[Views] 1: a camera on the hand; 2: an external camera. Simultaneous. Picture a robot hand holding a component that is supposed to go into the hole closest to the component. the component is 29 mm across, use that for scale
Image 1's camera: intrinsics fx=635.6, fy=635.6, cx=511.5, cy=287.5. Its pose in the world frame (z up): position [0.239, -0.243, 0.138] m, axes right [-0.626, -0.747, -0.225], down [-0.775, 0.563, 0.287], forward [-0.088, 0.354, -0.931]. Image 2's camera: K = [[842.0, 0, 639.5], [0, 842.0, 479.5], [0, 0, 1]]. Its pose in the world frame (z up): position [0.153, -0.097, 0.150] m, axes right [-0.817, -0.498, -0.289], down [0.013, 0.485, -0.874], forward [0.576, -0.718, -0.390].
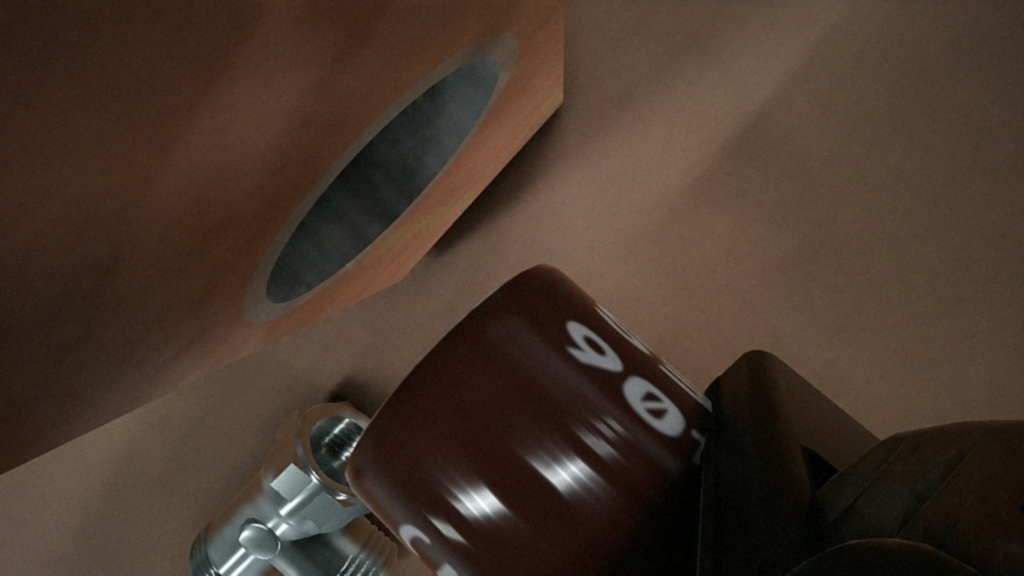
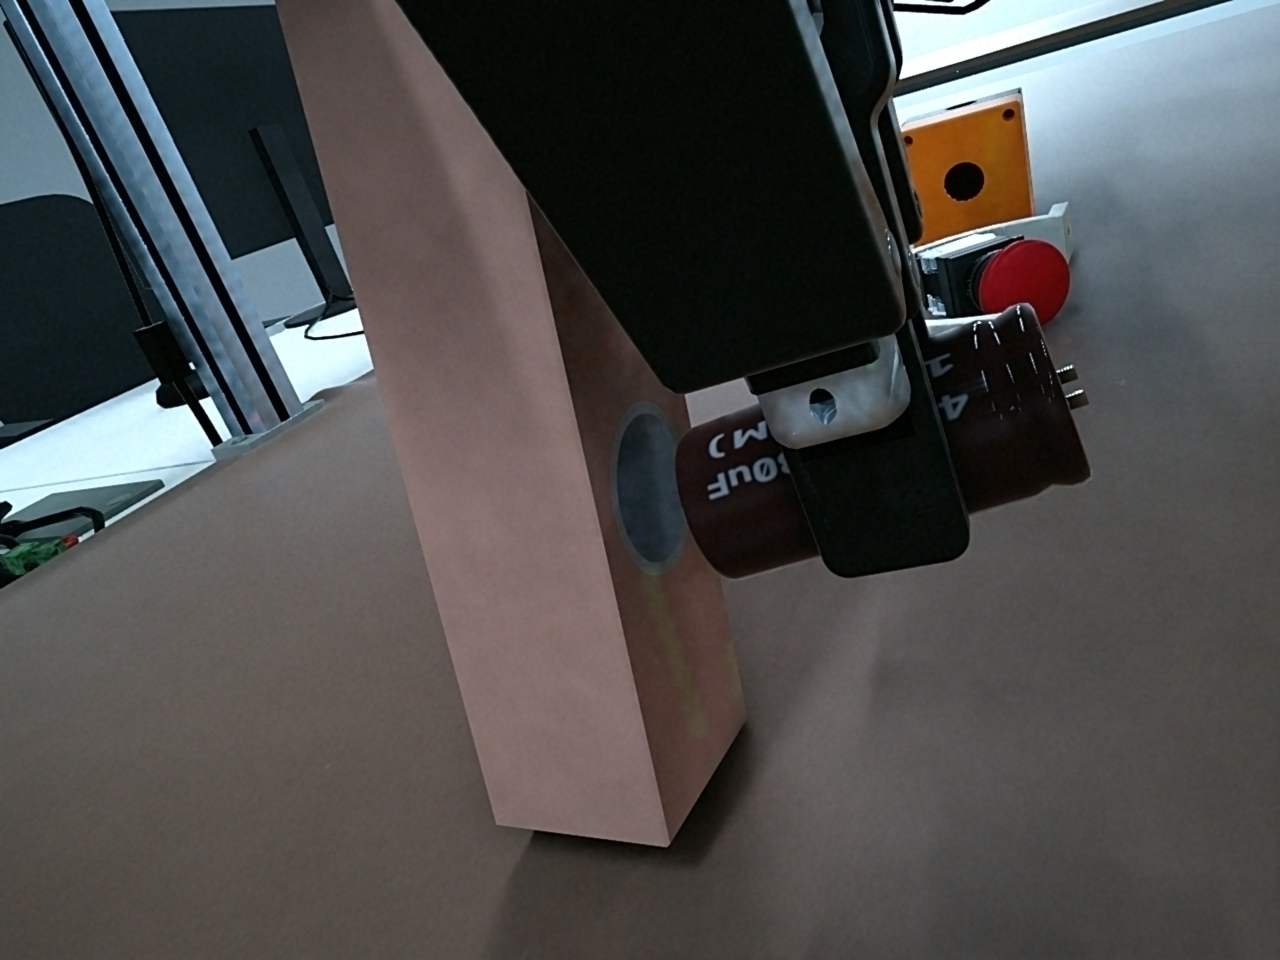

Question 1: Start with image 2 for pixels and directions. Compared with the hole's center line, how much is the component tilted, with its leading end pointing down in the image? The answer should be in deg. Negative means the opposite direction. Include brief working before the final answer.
Leading end at x=712, y=504
50 mm back along its center line: x=994, y=412
If it were straight, that would be at x=1009, y=482
The difference has a component of 70.8 px up in the image
At about 6.43 px/mm, that's 70.8 / 6.43 = 11.0 mm
Its back end leans asin(11.0 / 50) = 13° that way, so its leading end points down in the image
Final answer: 13
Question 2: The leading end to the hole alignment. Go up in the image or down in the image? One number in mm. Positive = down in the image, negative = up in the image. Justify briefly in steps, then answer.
Leading end at x=712, y=504, hole at x=653, y=487
Gap along the axis ≈ 16.0 mm
Pushed straight in, it lands at x=635, y=510
Its miss has a component of 21.3 px down in the image
Scale that way ≈ 5.1 px/mm
Offset = 21.3 / 5.1 = 4.2 mm
Final answer: -4.2
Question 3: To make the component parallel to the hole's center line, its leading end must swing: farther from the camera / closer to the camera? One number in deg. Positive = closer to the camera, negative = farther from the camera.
0
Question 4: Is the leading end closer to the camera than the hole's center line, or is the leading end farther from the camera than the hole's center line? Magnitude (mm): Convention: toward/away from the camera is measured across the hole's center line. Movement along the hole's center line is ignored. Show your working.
Image 2: leading end at x=712, y=504, hole at x=653, y=487
Image 1: leading end at x=451, y=367, hole at x=390, y=186
Let g be the gap along the axis, d the offset away from image 2's camera, and s the offset downward in image 2
s ≈ 4.2 mm
In image 2 it looks 10.3 mm out along the axis: 0.89 g + 0.45 d - 0.01 s = 10.3
In image 1 it looks 9.1 mm across the axis (down is positive): -1.0 d + 0.1 s = 9.1
Solving: g = 16.0 mm, d = -8.7 mm
Final answer: 8.7 mm closer
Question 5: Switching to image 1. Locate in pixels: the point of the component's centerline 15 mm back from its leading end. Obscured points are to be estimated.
x=563, y=474
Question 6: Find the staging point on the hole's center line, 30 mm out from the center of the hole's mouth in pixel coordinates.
x=621, y=402
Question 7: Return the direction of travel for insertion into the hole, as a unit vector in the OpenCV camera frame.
[-0.73, -0.68, -0.03]
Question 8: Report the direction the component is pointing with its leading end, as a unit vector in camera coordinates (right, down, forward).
[-0.73, -0.65, 0.19]
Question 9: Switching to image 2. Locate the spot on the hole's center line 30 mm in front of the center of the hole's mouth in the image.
x=798, y=474
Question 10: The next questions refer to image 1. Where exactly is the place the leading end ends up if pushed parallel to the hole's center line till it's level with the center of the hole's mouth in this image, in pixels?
x=332, y=257
